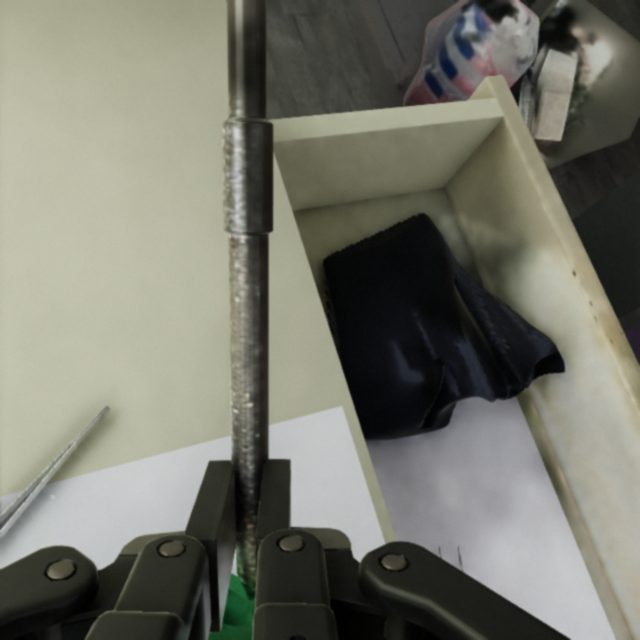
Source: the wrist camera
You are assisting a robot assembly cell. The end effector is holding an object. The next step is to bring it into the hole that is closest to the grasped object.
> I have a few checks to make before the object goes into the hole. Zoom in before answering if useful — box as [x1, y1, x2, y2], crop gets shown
[140, 420, 360, 640]
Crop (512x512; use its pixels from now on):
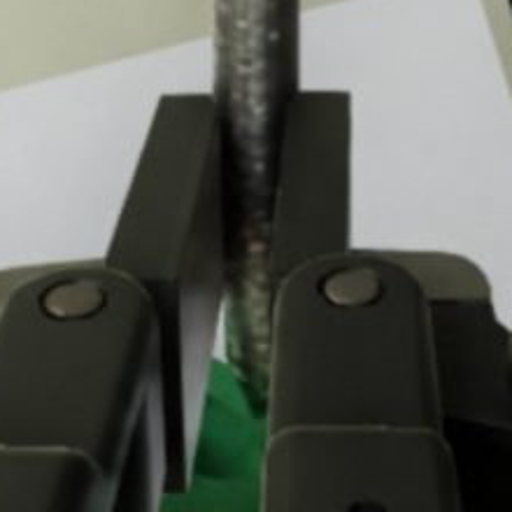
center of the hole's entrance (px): (200, 430)
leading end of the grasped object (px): (258, 417)
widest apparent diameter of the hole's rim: 132 px
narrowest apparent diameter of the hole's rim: 77 px
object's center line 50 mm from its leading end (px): (255, 2)
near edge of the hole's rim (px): (180, 466)
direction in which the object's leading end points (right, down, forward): [-0.02, 0.97, 0.22]
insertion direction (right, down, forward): [-0.45, 0.88, 0.12]
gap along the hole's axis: 1.1 mm
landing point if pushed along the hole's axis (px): (254, 425)
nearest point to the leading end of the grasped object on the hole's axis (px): (204, 422)

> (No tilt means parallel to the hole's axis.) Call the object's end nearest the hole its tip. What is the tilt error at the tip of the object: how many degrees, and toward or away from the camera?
10° away from the camera

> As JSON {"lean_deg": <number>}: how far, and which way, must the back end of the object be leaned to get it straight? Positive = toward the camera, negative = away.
{"lean_deg": -10}

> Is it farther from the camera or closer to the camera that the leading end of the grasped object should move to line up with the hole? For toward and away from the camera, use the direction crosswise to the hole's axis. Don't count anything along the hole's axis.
closer

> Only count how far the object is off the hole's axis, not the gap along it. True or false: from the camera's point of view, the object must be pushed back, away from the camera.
False

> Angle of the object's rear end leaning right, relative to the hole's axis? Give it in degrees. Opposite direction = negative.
-24
